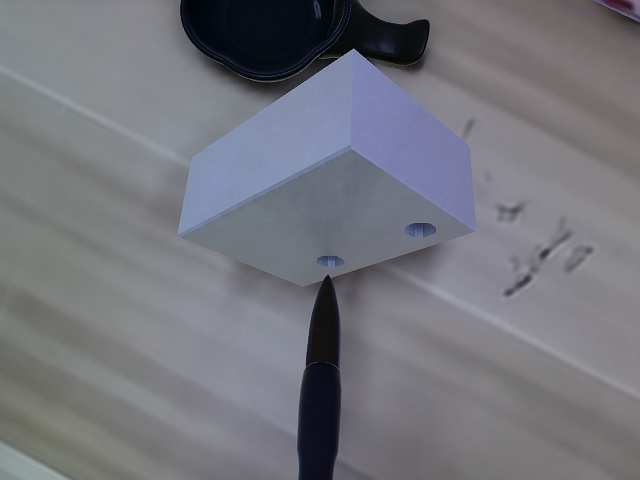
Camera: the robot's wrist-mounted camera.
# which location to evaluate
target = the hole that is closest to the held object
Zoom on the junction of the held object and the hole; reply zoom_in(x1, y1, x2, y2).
zoom_in(270, 240, 410, 380)
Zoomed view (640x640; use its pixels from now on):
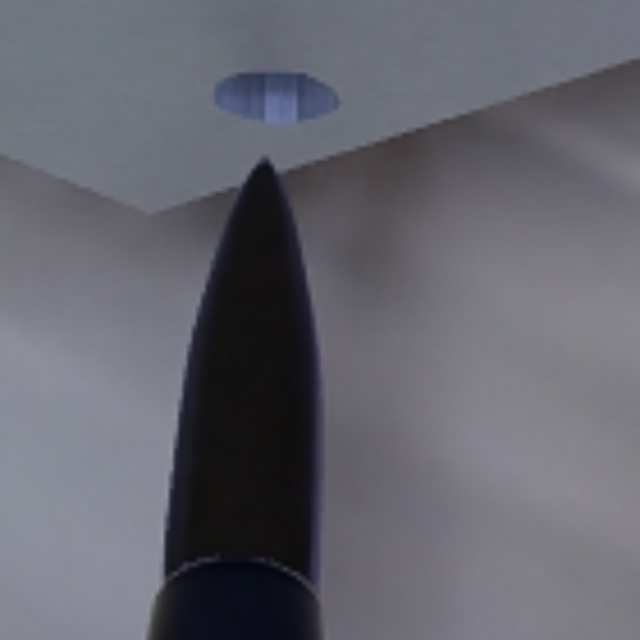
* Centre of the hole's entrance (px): (275, 97)
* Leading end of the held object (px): (265, 160)
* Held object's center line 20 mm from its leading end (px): (251, 393)
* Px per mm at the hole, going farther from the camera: 6.0
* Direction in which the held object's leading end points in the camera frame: [0.05, -0.65, 0.76]
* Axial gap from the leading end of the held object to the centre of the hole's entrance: 4.6 mm
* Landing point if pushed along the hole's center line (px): (268, 95)

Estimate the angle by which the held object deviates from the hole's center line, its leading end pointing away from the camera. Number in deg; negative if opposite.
+23
